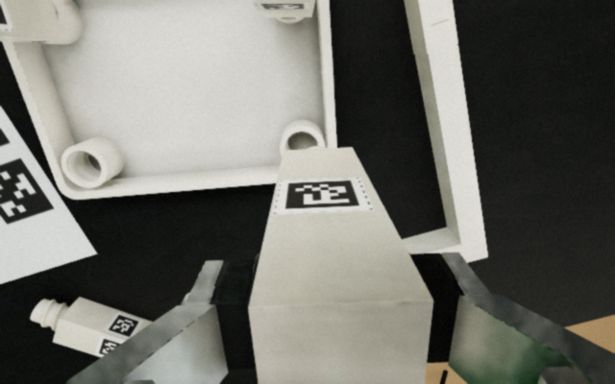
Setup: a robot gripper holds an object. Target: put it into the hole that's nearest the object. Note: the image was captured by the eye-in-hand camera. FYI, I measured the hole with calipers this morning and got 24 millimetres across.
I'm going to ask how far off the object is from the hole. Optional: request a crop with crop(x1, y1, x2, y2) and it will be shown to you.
crop(250, 90, 410, 250)
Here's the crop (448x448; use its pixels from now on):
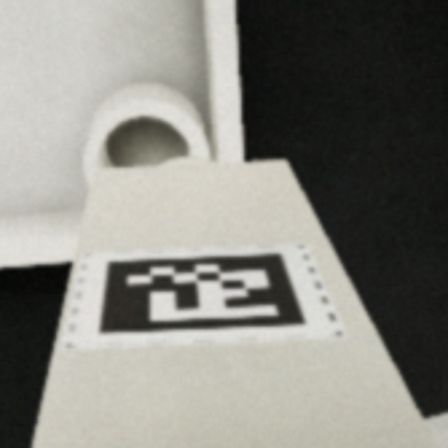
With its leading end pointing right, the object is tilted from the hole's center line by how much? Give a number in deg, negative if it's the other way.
0
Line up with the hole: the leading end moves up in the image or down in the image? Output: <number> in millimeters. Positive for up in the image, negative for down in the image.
-9.4
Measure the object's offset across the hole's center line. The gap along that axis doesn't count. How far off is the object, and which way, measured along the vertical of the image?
9.4 mm toward the top
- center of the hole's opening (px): x=144, y=163
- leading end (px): x=187, y=208
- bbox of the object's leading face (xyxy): [133, 154, 242, 259]
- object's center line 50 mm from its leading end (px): x=200, y=316
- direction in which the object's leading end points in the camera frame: [-0.01, -0.37, 0.93]
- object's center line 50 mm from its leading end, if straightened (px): x=200, y=316
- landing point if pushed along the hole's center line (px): x=178, y=126
